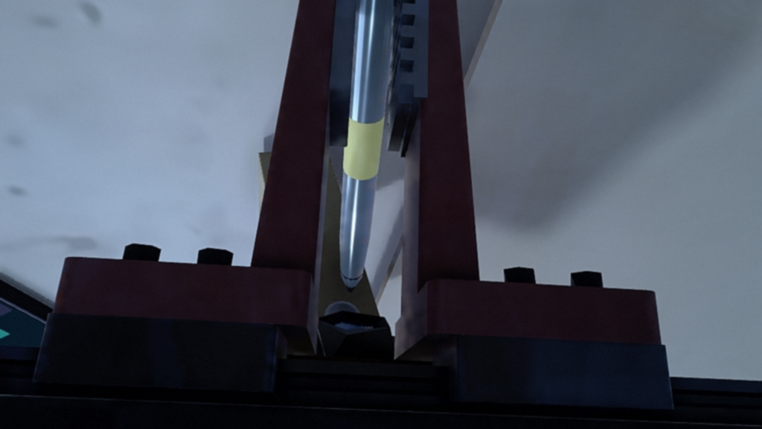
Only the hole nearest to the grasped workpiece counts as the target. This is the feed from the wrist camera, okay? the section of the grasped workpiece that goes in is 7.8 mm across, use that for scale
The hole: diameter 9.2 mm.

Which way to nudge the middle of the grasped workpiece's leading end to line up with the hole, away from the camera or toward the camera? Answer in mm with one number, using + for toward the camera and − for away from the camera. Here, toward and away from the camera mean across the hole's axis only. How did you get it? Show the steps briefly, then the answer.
Leading end at (350, 289), hole at (342, 316)
Gap along the axis ≈ 3.0 mm
Pushed straight in, it lands at (349, 295)
Its miss has a component of 21.7 px away from the camera
Scale that way ≈ 2.65 px/mm
Offset = 21.7 / 2.65 = 8.2 mm
Final answer: +8.2
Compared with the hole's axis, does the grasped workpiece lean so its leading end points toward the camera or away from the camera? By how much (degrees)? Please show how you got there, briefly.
If it were straight, the grasped workpiece would be seen about 37° from end-on
It's seen about 36° from end-on
Its rear end leans 37 - 36 = 1° toward the camera, so its leading end points away from the camera
Final answer: Away, 1°
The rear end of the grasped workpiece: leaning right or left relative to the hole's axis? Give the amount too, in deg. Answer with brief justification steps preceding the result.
Leading end at (350, 289)
50 mm back along its center line: (360, 172)
If it were straight, that would be at (371, 170)
The difference has a component of 10.5 px left
At about 4.0 px/mm, that's 10.5 / 4.0 = 2.6 mm
Its rear end leans asin(2.6 / 50) = 3° that way, so its leading end points right
Final answer: Left, 3°
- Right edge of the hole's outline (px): (357, 318)
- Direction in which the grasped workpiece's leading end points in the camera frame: [-0.09, 0.68, 0.72]
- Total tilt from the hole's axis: 3°
